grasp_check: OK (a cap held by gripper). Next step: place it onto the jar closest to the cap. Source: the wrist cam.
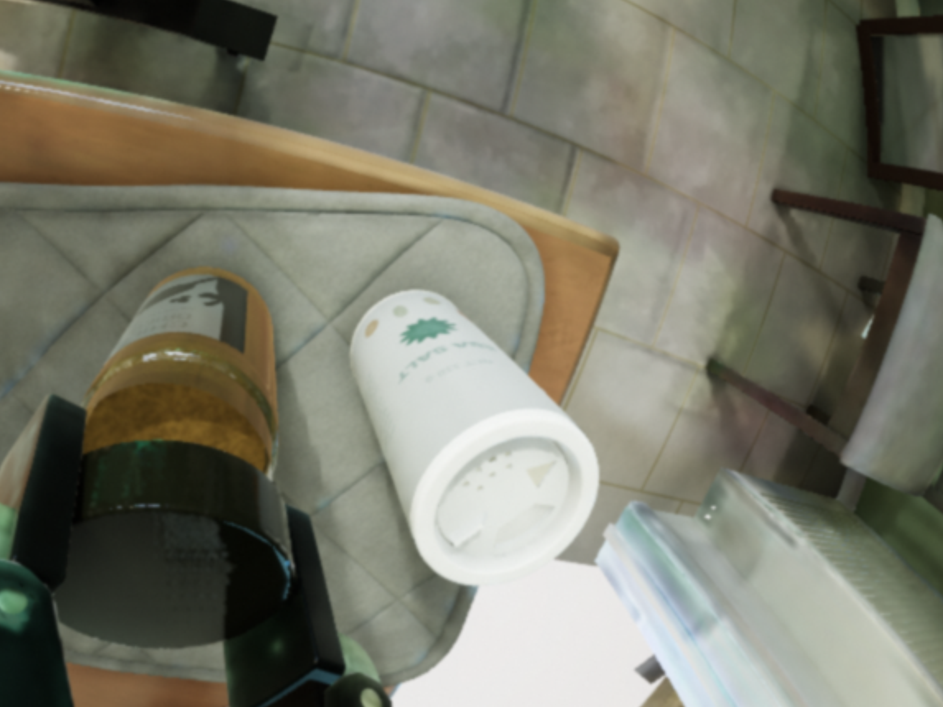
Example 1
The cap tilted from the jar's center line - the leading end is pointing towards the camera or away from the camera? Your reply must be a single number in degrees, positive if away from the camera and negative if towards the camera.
-13.9
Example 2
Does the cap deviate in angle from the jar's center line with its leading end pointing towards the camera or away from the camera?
Towards
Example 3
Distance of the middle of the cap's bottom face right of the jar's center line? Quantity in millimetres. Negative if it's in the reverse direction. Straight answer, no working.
1.2
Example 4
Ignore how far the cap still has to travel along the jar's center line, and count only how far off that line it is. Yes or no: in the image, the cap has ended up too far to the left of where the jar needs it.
No
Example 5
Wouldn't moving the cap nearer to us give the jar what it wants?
Yes
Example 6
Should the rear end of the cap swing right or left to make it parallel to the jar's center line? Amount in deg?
Left, 9.8 degrees
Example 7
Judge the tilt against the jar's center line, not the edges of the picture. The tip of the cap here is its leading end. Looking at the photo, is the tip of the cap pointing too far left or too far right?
It's pointing too far left.
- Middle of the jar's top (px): [172, 455]
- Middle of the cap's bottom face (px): [160, 527]
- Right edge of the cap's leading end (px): [280, 538]
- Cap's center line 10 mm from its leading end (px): [158, 573]
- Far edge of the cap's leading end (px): [138, 590]
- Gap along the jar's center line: 20.6 mm
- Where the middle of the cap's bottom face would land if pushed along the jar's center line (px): [175, 467]
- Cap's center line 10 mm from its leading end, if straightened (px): [151, 562]
